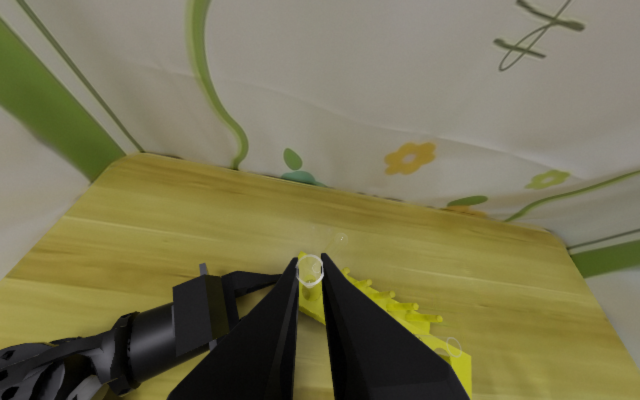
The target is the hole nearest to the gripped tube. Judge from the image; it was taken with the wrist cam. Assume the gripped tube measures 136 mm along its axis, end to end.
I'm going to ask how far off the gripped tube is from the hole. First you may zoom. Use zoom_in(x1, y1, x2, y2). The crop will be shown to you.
zoom_in(260, 220, 360, 320)
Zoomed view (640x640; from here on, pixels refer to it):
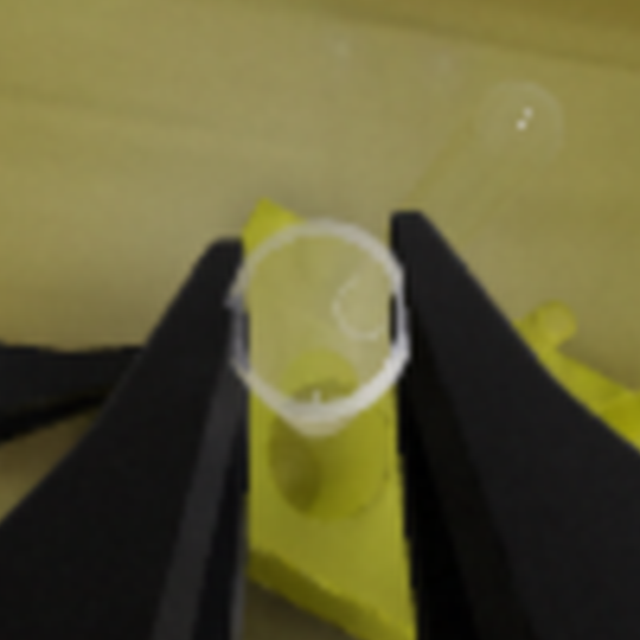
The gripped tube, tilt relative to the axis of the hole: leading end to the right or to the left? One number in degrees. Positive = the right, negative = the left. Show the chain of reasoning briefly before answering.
Leading end at [319, 393]
50 mm back along its center line: [319, 377]
If it were straight, that would be at [366, 343]
The difference has a component of 45.7 px to the left
At about 6.87 px/mm, that's 45.7 / 6.87 = 6.7 mm
Its tail end leans asin(6.7 / 50) = 8° that way, so its leading end points to the right
Answer: 8
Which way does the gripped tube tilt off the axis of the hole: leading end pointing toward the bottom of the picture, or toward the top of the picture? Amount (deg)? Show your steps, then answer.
Leading end at [319, 393]
50 mm back along its center line: [319, 377]
If it were straight, that would be at [366, 343]
The difference has a component of 34.3 px toward the bottom of the picture
At about 7.42 px/mm, that's 34.3 / 7.42 = 4.6 mm
Its tail end leans asin(4.6 / 50) = 5° that way, so its leading end points toward the top of the picture
Answer: 5° up
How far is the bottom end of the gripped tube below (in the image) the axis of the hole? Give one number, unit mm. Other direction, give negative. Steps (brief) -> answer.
Leading end at [319, 393], hole at [331, 448]
Gap along the axis ≈ 4.6 mm
Pushed straight in, it lands at [316, 396]
Its miss has a component of 50.9 px toward the top of the picture
Scale that way ≈ 6.02 px/mm
Offset = 50.9 / 6.02 = 8.5 mm
Answer: -8.5
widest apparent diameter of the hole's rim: 141 px
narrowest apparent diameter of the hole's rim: 126 px
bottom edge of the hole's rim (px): [329, 520]
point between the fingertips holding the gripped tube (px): [317, 278]
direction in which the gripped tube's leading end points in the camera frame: [-0.05, 0.44, 0.90]
